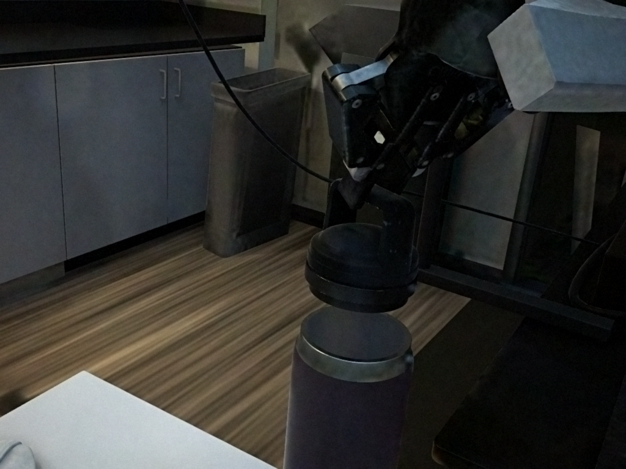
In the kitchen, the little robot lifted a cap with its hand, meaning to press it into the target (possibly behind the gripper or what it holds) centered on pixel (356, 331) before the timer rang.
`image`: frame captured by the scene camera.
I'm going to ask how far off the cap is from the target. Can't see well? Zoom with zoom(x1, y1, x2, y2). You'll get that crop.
zoom(250, 140, 510, 400)
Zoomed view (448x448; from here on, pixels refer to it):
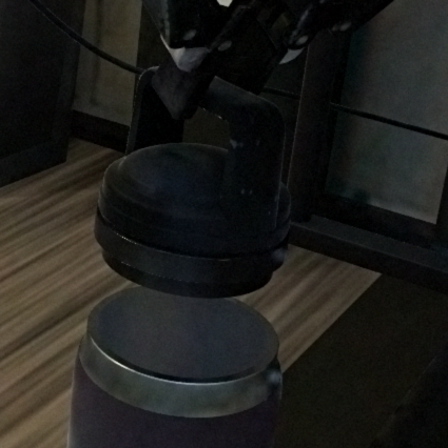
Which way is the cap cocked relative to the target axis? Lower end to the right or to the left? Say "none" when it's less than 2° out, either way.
none
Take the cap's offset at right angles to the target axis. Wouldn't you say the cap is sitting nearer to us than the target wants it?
No
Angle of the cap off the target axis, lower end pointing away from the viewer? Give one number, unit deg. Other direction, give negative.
-2
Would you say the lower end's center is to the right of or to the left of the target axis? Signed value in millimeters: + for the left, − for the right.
1.9
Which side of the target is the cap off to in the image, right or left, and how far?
Left, 1.9 mm
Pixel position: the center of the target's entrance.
(183, 330)
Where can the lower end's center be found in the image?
(187, 258)
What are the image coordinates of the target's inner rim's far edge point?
(187, 289)
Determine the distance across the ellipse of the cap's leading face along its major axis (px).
172
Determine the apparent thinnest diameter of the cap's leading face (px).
71
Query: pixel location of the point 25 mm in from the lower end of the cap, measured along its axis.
(195, 201)
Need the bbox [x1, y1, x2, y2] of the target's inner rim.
[96, 288, 268, 378]
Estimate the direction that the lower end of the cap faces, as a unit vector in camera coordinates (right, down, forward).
[-0.10, 0.93, 0.34]
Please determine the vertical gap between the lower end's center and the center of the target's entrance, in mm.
28.1
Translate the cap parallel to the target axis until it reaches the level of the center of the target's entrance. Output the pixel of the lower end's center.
(179, 318)
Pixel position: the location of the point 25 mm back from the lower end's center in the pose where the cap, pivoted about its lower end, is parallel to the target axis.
(193, 202)
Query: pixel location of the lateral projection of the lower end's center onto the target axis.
(190, 268)
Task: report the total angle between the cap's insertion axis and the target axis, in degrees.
2
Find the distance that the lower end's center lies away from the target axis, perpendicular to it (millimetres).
8.9
